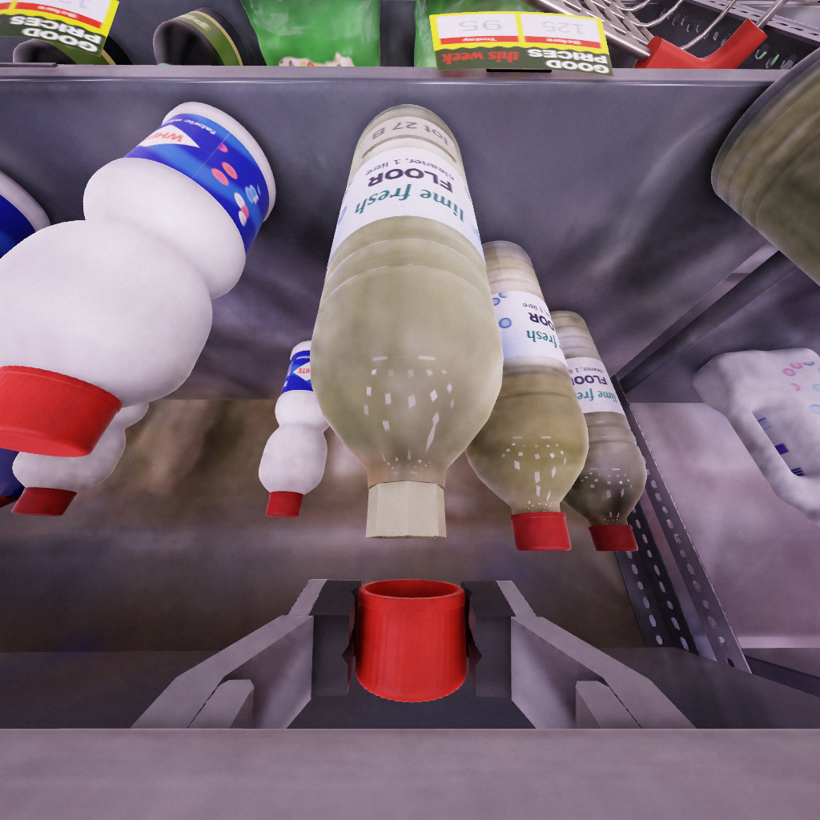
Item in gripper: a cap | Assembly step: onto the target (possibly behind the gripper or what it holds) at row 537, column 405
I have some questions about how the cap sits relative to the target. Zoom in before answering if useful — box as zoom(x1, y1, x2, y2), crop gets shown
zoom(300, 490, 490, 680)
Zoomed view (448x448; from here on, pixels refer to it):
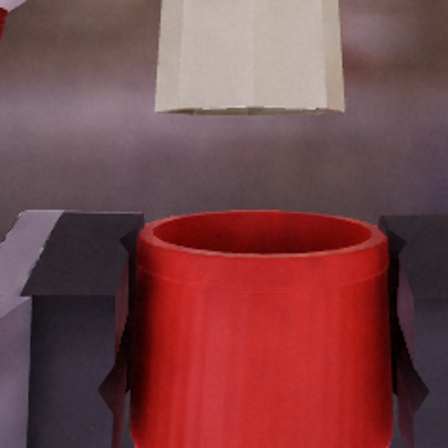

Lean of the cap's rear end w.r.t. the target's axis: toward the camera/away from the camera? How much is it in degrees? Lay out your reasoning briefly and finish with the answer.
If it were straight, the cap would be seen about 95° from end-on
It's seen about 99° from end-on
Its rear end leans 99 - 95 = 4° away from the camera, so its leading end points toward the camera
Final answer: Away, 4 deg
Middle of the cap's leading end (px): (262, 229)
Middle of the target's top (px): (249, 112)
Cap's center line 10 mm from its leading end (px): (261, 331)
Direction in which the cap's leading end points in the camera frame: [0.01, -0.91, 0.42]
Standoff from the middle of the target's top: 13.1 mm
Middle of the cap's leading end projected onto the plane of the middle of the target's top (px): (261, 112)
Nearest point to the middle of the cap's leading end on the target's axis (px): (248, 229)
